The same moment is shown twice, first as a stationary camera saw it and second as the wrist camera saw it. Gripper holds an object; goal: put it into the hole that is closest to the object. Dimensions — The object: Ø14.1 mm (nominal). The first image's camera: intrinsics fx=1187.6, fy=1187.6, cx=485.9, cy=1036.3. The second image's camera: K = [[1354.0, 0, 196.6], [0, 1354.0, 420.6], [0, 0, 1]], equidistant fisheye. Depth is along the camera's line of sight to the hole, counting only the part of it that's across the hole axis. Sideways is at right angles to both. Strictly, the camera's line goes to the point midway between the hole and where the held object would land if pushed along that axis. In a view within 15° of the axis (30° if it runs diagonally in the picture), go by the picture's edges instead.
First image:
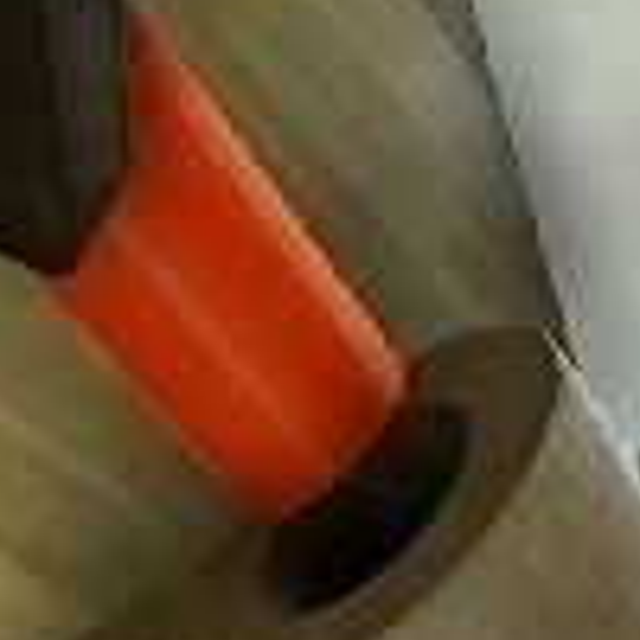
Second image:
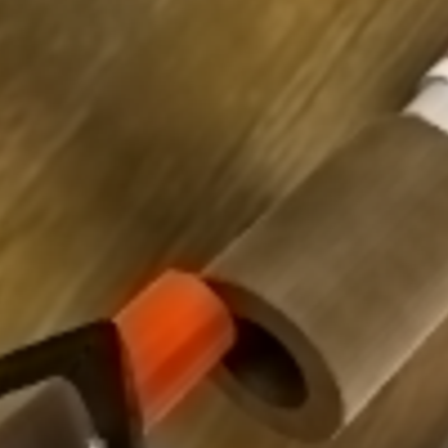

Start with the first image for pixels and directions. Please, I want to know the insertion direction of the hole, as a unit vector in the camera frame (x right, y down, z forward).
[0.57, 0.46, 0.68]
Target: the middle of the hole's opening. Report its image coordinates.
(358, 507)
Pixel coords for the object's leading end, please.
(324, 442)
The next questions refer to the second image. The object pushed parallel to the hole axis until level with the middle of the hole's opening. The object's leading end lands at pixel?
(198, 309)
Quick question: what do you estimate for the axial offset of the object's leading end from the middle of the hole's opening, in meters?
0.0001
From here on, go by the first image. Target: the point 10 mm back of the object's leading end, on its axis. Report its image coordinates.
(218, 314)
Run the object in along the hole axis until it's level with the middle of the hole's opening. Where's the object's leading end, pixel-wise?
(326, 443)
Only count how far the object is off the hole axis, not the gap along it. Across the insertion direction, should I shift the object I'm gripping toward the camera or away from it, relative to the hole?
I should shift it toward the camera.
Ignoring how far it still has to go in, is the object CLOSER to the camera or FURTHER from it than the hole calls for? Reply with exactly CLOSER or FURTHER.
FURTHER
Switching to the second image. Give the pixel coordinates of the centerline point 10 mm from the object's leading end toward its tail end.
(151, 353)
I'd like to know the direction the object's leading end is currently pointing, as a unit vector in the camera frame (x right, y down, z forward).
[0.64, -0.64, 0.42]
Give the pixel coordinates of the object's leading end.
(198, 309)
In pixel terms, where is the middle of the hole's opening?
(259, 363)
